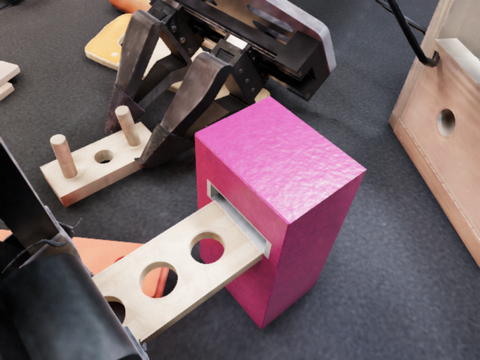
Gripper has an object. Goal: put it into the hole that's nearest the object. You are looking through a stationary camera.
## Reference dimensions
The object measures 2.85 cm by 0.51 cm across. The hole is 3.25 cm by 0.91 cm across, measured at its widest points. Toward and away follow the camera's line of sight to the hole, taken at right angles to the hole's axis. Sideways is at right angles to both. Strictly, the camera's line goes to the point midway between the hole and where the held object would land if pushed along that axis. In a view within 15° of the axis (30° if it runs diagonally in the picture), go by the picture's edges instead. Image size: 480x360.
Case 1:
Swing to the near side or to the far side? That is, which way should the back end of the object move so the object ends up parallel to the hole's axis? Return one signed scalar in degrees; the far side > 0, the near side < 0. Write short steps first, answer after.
Leading end at (238,228)
30 mm back along its center line: (169,274)
If it were straight, that would be at (170,273)
The difference has a component of 1.6 px to the far side
At about 0.58 px/mm, that's 1.6 / 0.58 = 2.8 mm
Its back end leans asin(2.8 / 30) = 5° that way, so its leading end points to the near side
=> -5

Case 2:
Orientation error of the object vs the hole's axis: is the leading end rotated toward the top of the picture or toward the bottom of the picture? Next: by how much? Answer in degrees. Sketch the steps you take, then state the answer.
Leading end at (238,228)
30 mm back along its center line: (169,274)
If it were straight, that would be at (170,273)
The difference has a component of 1.1 px toward the bottom of the picture
At about 2.93 px/mm, that's 1.1 / 2.93 = 0.4 mm
Its back end leans asin(0.4 / 30) = 1° that way, so its leading end points toward the top of the picture
=> up, 1 degree

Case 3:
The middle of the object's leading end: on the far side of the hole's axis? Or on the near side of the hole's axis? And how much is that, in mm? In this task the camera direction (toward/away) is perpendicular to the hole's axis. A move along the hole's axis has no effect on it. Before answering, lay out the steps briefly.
Leading end at (238,228), hole at (236,217)
Gap along the axis ≈ 1.9 mm
Pushed straight in, it lands at (242,225)
Its miss has a component of 0.5 px to the near side
Scale that way ≈ 1.04 px/mm
Offset = 0.5 / 1.04 = 0.5 mm
=> near side, 0.5 mm

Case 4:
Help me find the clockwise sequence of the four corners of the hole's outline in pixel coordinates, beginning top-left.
(210,183), (266,240), (264,253), (210,197)

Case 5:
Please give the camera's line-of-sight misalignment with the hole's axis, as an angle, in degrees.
67 degrees

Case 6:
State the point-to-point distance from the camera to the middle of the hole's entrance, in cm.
15.1 cm

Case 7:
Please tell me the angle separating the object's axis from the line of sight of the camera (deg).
73 degrees

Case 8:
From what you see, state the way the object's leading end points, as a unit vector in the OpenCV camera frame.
[0.79, -0.49, 0.36]
